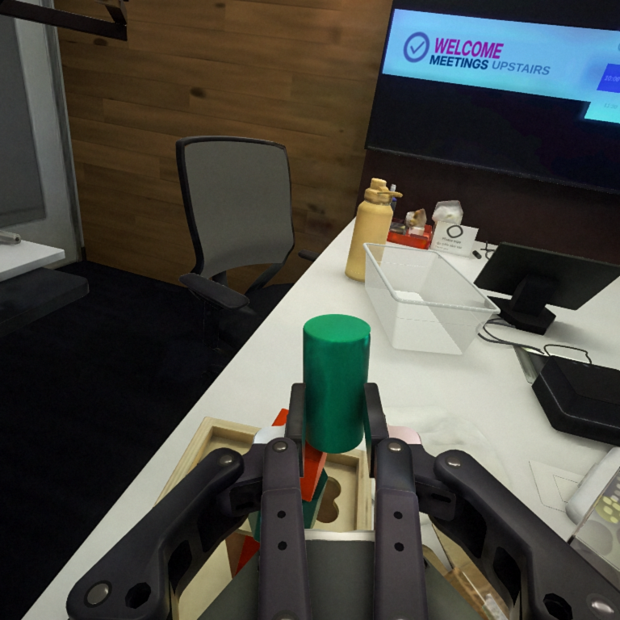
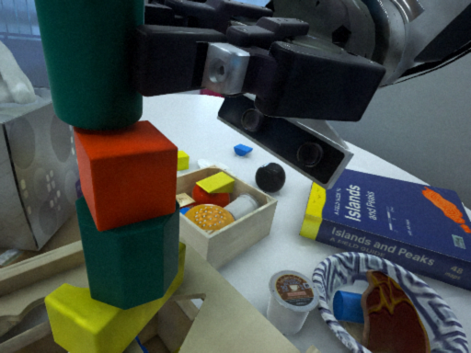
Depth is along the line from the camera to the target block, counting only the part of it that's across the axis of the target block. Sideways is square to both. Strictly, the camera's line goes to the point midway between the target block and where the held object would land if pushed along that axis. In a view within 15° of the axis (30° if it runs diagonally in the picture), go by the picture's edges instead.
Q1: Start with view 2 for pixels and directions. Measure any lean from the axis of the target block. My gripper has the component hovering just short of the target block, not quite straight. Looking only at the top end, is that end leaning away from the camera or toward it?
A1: Toward the camera.
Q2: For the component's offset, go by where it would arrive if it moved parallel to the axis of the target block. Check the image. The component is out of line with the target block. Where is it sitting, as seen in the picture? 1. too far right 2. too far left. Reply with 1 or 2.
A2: 2
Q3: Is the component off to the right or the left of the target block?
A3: It's off to the left.
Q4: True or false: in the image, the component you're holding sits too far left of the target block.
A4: True
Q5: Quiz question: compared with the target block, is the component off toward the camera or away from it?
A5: Away from it
